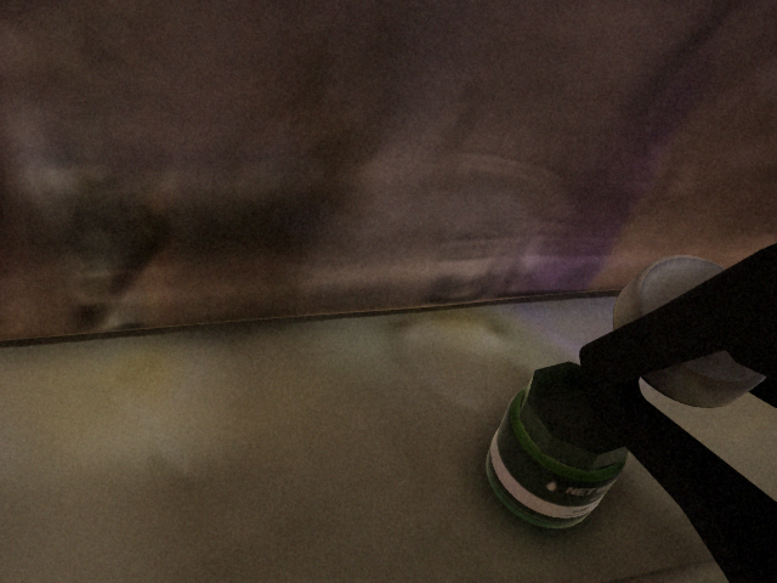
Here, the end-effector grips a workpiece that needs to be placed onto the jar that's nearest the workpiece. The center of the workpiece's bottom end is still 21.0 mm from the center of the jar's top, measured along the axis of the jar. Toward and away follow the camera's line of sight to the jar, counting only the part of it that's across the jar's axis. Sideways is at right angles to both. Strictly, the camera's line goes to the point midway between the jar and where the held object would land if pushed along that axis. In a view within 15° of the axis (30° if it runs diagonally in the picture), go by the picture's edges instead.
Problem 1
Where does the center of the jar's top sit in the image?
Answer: (583, 405)

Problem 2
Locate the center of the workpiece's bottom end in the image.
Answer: (683, 338)

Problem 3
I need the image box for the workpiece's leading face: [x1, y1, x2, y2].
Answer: [611, 276, 754, 408]

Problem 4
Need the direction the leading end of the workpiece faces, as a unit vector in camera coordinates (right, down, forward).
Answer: [-0.18, 0.54, 0.82]

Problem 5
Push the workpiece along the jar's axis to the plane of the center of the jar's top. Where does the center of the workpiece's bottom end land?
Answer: (642, 401)

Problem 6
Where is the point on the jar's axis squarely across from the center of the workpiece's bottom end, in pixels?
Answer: (619, 341)

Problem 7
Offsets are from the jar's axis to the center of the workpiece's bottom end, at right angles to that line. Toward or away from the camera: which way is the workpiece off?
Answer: Away from the camera

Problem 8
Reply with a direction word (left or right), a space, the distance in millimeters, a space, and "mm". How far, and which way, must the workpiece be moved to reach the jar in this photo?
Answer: left 10 mm

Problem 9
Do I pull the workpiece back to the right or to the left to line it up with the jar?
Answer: left

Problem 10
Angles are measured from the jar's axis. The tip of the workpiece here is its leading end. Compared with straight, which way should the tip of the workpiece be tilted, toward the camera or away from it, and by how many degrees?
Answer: Toward the camera, 12°

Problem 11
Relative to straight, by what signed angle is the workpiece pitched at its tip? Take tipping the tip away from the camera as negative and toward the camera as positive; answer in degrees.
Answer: -12°
